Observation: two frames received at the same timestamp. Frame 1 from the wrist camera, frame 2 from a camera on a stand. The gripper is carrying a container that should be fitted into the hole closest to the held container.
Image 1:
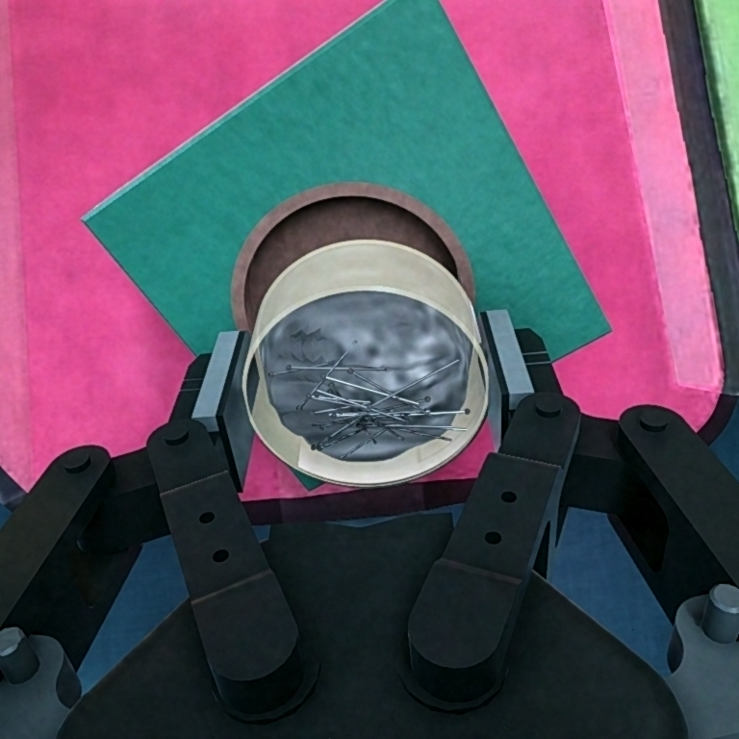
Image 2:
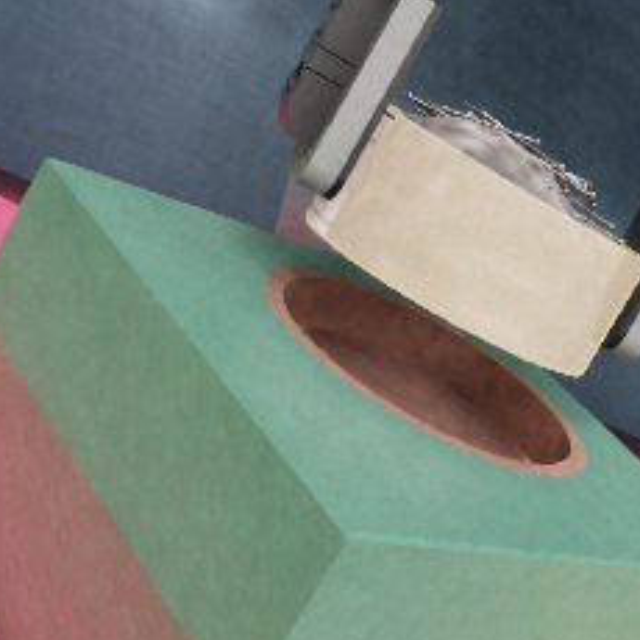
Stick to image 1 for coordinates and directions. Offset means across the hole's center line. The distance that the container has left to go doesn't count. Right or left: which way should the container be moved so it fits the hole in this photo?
left

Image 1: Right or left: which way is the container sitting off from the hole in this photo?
right

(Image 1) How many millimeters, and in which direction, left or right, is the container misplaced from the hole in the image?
4 mm, right

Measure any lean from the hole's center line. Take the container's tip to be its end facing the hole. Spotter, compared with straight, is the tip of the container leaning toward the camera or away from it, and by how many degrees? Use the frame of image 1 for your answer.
Toward the camera, 6°

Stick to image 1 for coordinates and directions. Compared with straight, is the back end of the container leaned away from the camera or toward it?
Away from the camera

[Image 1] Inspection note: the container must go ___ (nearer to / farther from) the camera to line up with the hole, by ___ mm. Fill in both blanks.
Nearer to, 5 mm

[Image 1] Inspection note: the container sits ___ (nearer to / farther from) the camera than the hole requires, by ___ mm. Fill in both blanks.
Farther from, 5 mm

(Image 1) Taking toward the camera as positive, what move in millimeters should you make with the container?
5 mm
